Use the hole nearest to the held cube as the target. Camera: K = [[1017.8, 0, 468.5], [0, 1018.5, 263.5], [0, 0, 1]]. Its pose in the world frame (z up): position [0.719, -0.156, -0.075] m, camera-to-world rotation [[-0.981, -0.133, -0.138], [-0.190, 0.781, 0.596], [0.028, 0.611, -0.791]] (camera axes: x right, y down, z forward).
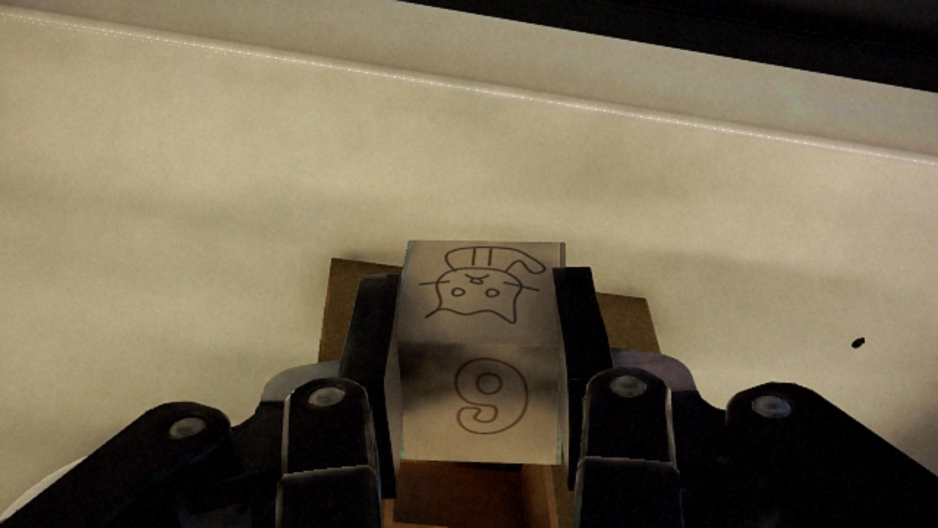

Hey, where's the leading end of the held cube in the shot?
x=485, y=406
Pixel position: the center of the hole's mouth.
x=470, y=467
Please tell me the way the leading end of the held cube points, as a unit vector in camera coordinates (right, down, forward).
[0.03, 0.80, 0.60]
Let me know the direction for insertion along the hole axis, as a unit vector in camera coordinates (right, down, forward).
[-0.19, 0.78, 0.60]
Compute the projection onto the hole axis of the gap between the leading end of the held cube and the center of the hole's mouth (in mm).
18
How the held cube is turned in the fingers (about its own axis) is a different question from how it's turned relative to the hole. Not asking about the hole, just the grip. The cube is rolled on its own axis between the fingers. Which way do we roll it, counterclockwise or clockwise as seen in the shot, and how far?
Counterclockwise, 5°
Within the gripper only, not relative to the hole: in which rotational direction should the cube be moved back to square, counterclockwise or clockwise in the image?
Counterclockwise
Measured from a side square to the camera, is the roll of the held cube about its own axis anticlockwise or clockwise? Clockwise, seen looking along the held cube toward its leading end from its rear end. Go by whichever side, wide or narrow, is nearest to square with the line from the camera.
Clockwise
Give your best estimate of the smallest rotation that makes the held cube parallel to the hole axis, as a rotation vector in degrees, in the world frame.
[-1, 0, -13]
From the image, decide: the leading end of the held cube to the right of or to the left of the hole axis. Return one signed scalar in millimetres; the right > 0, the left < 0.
-1
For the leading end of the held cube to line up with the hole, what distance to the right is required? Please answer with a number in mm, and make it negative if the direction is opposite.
1
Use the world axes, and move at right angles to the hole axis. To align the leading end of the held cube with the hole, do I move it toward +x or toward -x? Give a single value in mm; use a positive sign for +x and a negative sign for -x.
-1
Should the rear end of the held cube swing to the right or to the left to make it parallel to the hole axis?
Right
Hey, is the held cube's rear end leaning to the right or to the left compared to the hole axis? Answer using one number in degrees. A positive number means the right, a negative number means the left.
-13
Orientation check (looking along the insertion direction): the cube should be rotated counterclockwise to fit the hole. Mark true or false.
True
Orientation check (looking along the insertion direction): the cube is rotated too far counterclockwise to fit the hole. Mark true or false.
False
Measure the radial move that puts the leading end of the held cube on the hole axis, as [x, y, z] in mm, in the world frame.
[-0.5, 0.0, 0.1]
